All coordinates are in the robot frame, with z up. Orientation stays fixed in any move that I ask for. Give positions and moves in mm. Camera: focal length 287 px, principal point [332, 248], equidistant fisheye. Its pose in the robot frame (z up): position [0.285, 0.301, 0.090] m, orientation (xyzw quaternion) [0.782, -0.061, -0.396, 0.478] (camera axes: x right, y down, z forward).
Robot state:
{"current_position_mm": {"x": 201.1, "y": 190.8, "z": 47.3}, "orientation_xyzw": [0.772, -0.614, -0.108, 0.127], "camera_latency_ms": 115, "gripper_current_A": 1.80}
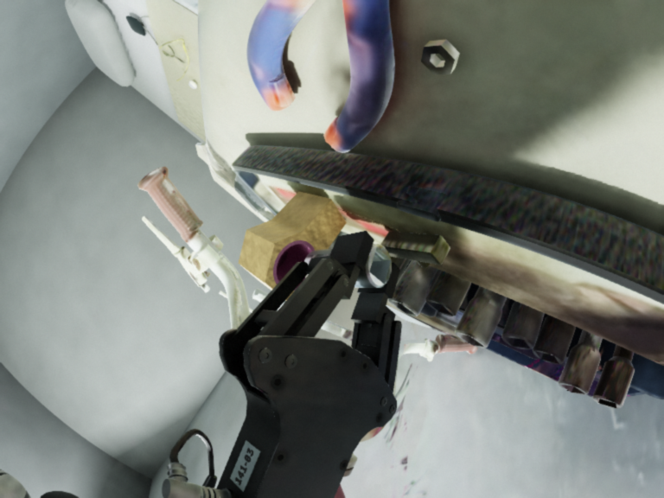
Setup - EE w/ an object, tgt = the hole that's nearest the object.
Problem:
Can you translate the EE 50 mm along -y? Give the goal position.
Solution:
{"x": 201.1, "y": 140.8, "z": 47.3}
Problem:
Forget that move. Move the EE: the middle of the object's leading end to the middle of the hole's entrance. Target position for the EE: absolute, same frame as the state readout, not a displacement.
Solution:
{"x": 193.8, "y": 197.9, "z": 53.3}
